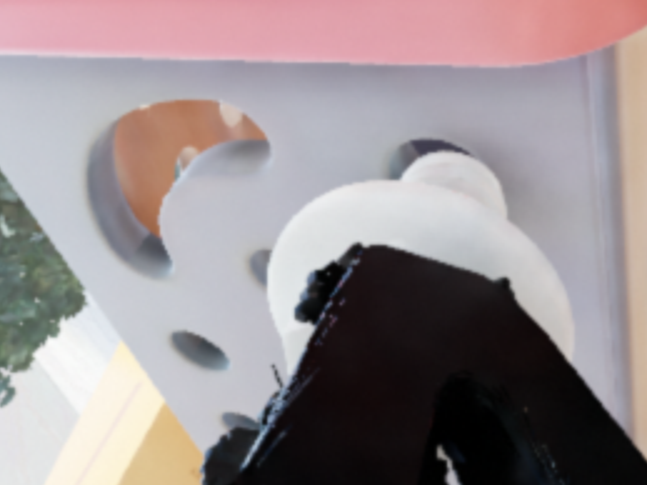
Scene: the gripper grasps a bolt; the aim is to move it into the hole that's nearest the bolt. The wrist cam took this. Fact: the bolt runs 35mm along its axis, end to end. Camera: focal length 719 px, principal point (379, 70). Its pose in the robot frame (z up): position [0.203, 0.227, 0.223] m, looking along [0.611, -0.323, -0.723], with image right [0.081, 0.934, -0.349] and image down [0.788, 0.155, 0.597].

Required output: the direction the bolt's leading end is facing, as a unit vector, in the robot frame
[0.23, -0.08, -0.97]
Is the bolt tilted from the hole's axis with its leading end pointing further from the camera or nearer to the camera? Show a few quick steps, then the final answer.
If it were straight, the bolt would be seen about 50° from end-on
It's seen about 36° from end-on
Its back end leans 50 - 36 = 14° nearer to the camera, so its leading end points further from the camera
Final answer: Further
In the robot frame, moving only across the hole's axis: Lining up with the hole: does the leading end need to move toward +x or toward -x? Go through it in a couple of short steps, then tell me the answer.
Move to the right ≈ -2.5 mm, along [0.27, 0.96, 0.00]
Move further from the camera ≈ 3.1 mm, along [0.96, -0.27, 0.00]
x: -2.5 × 0.27 + 3.1 × 0.96 = 2.3 mm
Final answer: +x
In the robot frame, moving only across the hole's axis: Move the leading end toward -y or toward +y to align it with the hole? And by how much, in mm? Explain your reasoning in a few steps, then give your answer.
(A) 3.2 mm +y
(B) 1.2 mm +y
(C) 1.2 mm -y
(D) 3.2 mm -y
Move to the right ≈ -2.5 mm, along [0.27, 0.96, 0.00]
Move further from the camera ≈ 3.1 mm, along [0.96, -0.27, 0.00]
y: -2.5 × 0.96 + 3.1 × -0.27 = -3.2 mm
Final answer: D
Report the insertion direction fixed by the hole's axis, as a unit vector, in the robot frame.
[0.00, 0.00, -1.00]
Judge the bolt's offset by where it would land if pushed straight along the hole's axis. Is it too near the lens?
Yes
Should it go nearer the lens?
No
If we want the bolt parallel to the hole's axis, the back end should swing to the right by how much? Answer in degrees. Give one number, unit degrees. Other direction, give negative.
-1
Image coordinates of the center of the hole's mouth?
(439, 180)
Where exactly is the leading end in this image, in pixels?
(454, 189)
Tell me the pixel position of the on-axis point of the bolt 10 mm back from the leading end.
(439, 232)
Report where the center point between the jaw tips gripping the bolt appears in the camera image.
(377, 337)
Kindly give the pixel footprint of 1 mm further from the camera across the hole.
4.5
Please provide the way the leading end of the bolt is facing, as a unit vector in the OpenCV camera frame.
[0.28, -0.41, 0.87]
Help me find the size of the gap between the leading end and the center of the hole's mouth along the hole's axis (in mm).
3.0 mm
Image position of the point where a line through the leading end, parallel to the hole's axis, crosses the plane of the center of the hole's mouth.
(460, 173)
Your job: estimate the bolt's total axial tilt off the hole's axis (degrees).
14°
